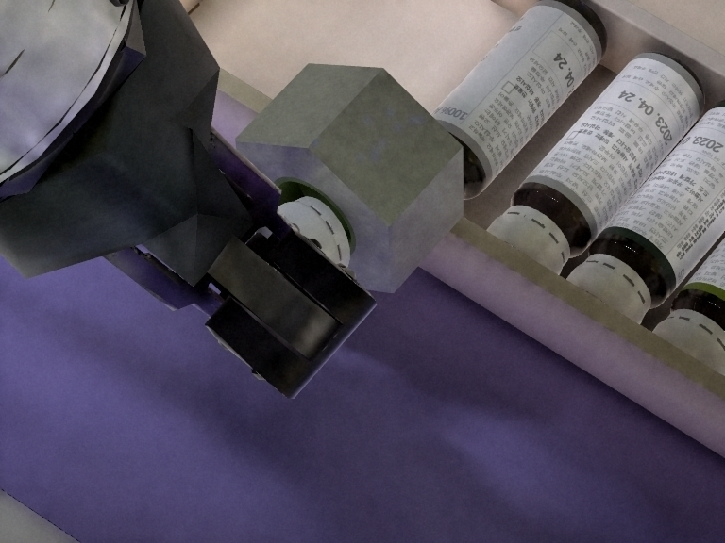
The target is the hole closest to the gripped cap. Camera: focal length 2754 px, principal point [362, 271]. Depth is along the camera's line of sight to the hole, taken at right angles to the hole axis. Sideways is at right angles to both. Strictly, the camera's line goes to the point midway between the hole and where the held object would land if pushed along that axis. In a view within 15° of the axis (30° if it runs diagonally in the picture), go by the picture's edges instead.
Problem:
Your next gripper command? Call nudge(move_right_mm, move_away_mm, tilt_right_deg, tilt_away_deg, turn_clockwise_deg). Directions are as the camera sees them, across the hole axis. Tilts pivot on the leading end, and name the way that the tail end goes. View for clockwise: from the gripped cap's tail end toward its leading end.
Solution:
nudge(-4.4, 3.4, 16, 5, 0)
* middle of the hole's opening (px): [313, 217]
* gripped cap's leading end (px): [321, 235]
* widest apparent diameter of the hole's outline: 94 px
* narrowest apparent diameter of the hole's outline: 44 px
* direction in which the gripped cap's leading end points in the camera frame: [0.73, -0.41, 0.54]
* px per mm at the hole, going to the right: 4.1
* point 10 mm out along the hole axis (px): [288, 244]
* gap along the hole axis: 3.8 mm
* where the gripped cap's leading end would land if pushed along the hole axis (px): [331, 225]
